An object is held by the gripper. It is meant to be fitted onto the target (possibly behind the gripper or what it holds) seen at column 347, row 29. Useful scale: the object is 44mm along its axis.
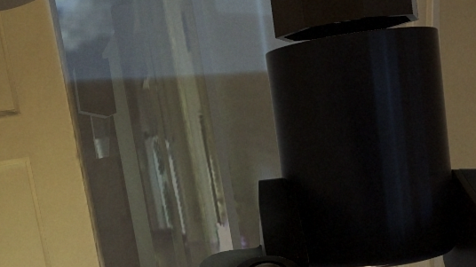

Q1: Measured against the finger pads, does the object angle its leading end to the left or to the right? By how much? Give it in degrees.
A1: 5° left
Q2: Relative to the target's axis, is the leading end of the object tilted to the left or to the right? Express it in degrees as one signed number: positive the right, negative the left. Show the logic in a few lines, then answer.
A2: Leading end at (350, 42)
30 mm back along its center line: (367, 189)
If it were straight, that would be at (368, 189)
The difference has a component of 1.1 px to the left
At about 4.93 px/mm, that's 1.1 / 4.93 = 0.2 mm
Its tail end leans asin(0.2 / 30) = 0° that way
=> 0
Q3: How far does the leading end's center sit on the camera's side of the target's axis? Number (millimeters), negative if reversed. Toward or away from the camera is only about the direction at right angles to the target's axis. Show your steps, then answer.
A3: Leading end at (350, 42), target at (347, 29)
Gap along the axis ≈ 2.5 mm
Pushed straight on, it lands at (348, 30)
Its miss has a component of 1.1 px further from the camera
Scale that way ≈ 0.56 px/mm
Offset = 1.1 / 0.56 = 2.0 mm
=> -2.0
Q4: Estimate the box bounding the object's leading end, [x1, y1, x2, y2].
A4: [265, 26, 437, 56]
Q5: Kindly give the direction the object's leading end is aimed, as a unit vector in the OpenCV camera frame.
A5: [-0.13, -0.99, -0.11]
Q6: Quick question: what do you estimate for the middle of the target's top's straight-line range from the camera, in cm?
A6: 16.9 cm
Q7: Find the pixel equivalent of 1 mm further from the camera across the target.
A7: 0.6
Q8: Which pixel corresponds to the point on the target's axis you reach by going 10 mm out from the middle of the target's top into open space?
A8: (353, 79)
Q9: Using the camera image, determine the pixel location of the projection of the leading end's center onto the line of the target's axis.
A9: (349, 41)
